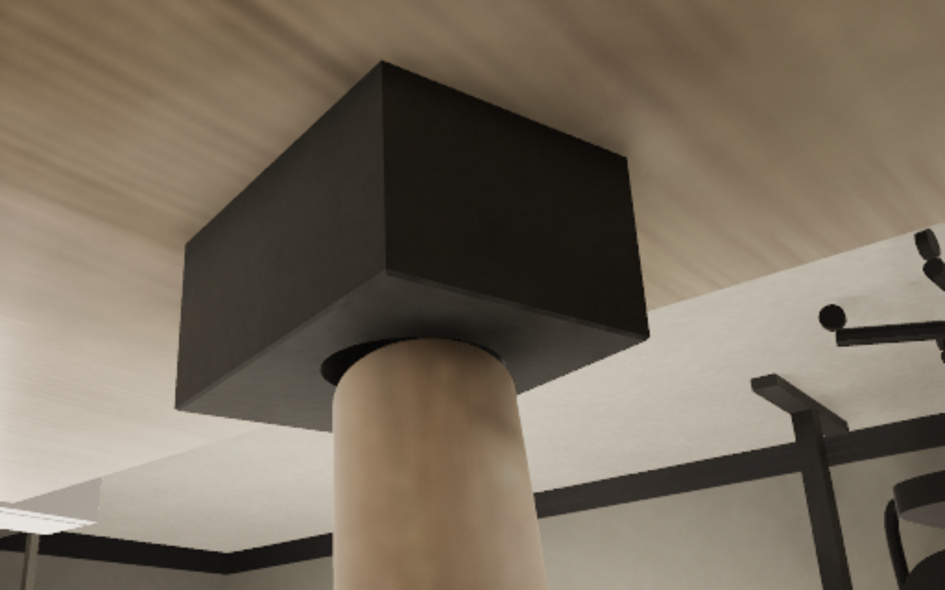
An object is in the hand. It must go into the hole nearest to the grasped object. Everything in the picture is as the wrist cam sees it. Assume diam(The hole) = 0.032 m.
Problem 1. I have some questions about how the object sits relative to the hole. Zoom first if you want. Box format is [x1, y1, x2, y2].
[220, 110, 700, 590]
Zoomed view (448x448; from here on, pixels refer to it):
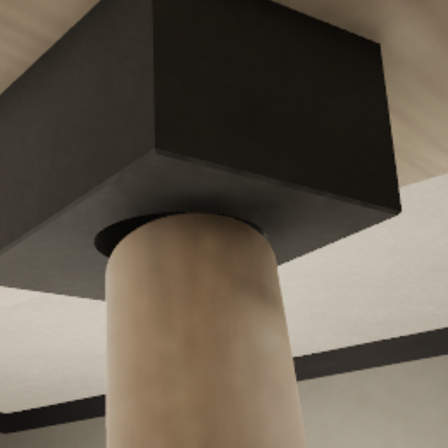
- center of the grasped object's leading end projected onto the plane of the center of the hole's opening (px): [189, 226]

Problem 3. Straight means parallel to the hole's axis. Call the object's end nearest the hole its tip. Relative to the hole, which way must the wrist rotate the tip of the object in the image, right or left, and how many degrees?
Right, 2.7 degrees

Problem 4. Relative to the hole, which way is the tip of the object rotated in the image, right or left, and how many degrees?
Left, 2.7 degrees
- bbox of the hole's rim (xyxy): [93, 211, 265, 267]
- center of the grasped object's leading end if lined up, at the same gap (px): [181, 283]
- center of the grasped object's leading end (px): [191, 268]
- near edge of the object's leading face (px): [188, 209]
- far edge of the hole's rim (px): [181, 268]
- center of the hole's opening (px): [180, 242]
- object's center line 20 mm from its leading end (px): [200, 364]
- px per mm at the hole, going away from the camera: 1.8

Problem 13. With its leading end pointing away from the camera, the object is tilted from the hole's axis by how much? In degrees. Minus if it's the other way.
23.1

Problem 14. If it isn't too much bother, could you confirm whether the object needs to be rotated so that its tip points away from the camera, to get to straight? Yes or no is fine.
No

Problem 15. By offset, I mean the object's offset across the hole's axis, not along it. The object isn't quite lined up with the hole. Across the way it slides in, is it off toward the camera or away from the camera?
toward
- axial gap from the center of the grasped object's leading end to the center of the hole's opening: 7.9 mm
